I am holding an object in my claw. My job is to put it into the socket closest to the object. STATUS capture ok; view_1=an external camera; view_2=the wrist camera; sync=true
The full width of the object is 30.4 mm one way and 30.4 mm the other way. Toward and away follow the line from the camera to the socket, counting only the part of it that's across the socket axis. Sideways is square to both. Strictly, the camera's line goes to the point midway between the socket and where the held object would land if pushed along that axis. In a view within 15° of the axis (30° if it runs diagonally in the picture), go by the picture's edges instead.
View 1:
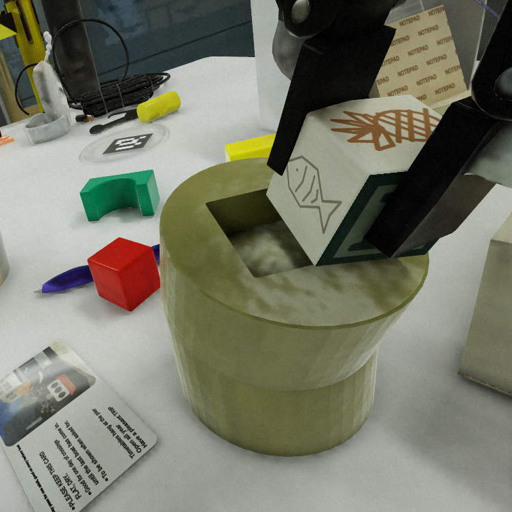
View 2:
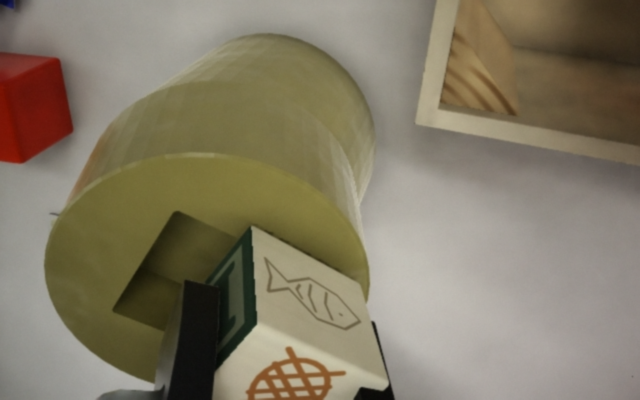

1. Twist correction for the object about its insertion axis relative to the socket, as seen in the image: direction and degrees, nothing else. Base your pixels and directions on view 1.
counterclockwise 5°

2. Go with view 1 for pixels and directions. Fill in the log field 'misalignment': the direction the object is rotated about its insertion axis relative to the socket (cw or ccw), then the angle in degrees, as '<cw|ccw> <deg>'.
cw 5

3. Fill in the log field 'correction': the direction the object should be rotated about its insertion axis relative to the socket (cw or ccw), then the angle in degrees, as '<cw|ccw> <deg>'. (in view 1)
ccw 5

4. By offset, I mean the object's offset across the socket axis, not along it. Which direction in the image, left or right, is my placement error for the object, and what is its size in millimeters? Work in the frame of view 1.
Right, 14.4 mm

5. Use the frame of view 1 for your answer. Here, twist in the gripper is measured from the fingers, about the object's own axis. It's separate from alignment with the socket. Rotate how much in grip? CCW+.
+15°

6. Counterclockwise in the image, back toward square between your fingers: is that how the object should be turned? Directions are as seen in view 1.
Yes

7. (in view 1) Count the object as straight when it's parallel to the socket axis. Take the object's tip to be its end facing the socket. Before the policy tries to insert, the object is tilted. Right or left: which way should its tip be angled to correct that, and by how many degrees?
Right, 5 degrees
